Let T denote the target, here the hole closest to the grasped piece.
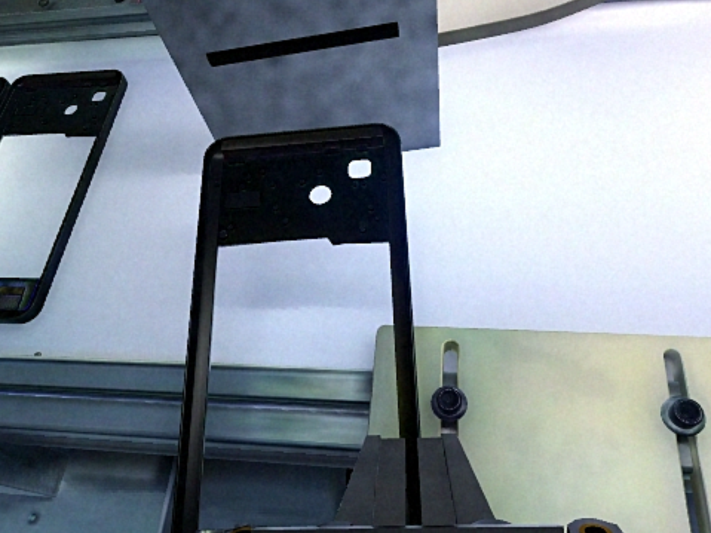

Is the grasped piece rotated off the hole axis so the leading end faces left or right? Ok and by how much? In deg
0.9° right

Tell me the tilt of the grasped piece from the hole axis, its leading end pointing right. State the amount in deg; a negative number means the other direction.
0.9

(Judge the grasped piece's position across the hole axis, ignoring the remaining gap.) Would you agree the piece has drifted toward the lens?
No

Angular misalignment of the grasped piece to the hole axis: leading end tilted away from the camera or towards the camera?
Towards

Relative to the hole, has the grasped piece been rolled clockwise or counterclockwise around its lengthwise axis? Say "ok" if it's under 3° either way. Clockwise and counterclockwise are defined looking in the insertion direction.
ok
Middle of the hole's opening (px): (301, 45)
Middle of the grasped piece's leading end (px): (301, 133)
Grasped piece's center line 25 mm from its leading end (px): (301, 186)
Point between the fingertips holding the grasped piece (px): (413, 473)
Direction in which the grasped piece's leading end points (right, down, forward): [-0.02, -0.93, 0.38]

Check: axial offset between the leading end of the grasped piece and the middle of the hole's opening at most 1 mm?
No
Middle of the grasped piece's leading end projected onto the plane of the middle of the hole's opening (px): (301, 74)
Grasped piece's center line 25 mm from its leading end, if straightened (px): (302, 181)
